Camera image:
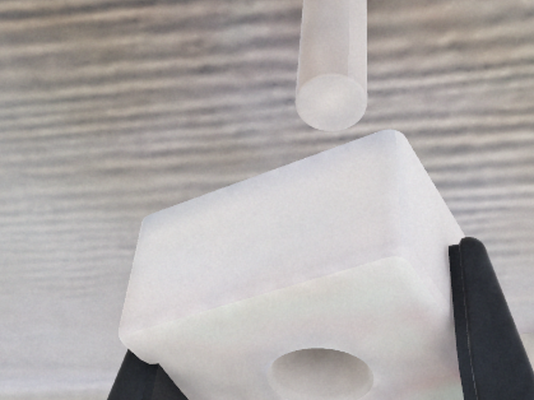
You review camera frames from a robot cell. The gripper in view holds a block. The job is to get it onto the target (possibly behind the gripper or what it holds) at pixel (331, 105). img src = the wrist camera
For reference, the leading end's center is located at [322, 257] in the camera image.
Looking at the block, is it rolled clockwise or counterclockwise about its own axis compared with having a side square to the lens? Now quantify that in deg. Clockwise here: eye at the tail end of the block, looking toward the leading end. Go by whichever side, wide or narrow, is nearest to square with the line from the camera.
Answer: Counterclockwise, 28 degrees
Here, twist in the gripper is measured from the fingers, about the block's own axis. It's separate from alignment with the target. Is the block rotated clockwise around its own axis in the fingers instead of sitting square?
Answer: No
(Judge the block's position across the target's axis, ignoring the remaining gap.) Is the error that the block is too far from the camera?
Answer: Yes
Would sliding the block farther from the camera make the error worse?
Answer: Yes
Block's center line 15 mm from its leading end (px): [319, 373]
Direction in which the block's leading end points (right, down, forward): [0.08, -0.75, 0.66]
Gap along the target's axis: 19.8 mm
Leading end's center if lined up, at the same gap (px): [326, 224]
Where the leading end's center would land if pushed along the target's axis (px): [327, 139]
